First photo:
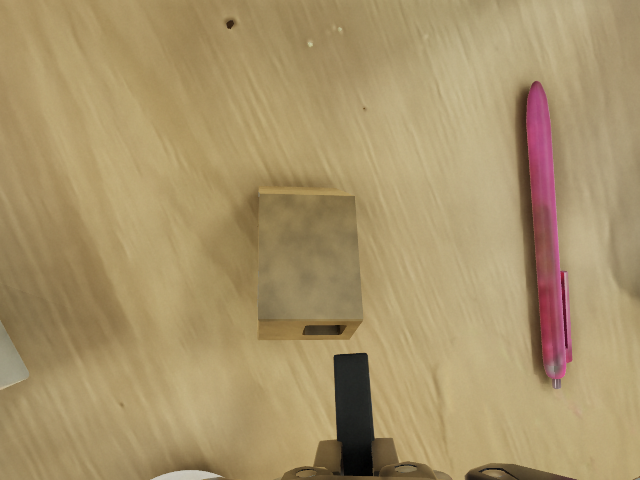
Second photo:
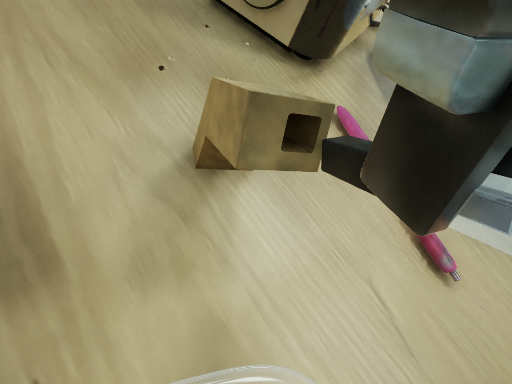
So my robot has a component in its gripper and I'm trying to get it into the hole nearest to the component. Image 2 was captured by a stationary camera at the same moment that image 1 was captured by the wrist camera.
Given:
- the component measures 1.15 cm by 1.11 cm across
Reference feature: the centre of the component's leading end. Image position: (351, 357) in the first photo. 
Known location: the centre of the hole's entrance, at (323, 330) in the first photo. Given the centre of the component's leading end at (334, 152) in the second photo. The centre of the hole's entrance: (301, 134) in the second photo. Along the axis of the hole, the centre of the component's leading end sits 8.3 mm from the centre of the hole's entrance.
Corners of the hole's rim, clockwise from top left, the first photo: (305, 325), (347, 325), (341, 334), (301, 335)

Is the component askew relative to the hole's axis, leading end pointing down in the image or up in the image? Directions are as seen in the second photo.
Down

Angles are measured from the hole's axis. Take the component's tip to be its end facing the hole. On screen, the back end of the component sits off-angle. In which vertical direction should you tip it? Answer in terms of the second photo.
Down
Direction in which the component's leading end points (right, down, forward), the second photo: [-0.37, -0.33, 0.87]
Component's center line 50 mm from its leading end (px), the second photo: (490, 207)

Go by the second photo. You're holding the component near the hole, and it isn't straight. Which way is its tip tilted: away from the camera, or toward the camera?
away
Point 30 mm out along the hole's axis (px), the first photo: (327, 426)
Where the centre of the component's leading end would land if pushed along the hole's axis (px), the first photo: (349, 332)
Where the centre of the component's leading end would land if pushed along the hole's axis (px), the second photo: (320, 145)
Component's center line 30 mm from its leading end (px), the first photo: (357, 454)

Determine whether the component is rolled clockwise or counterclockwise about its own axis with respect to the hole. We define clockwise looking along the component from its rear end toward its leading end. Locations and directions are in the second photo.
Counterclockwise

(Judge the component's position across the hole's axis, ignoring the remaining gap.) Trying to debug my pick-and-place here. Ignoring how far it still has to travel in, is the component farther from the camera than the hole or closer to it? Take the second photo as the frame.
Farther

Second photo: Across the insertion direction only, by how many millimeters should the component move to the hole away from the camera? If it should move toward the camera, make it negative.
-10 mm
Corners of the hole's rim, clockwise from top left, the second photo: (288, 112), (322, 117), (313, 153), (280, 151)
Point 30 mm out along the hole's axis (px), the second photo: (358, 163)

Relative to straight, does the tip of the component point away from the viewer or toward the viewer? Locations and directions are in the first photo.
away

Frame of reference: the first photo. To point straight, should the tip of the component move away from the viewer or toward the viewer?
toward

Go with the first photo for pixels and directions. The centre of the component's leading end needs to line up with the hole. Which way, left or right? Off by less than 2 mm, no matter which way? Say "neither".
Left

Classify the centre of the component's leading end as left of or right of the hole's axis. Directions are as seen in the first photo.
Right

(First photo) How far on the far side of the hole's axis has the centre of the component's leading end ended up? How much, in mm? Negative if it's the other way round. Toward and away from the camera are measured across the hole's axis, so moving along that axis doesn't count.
5
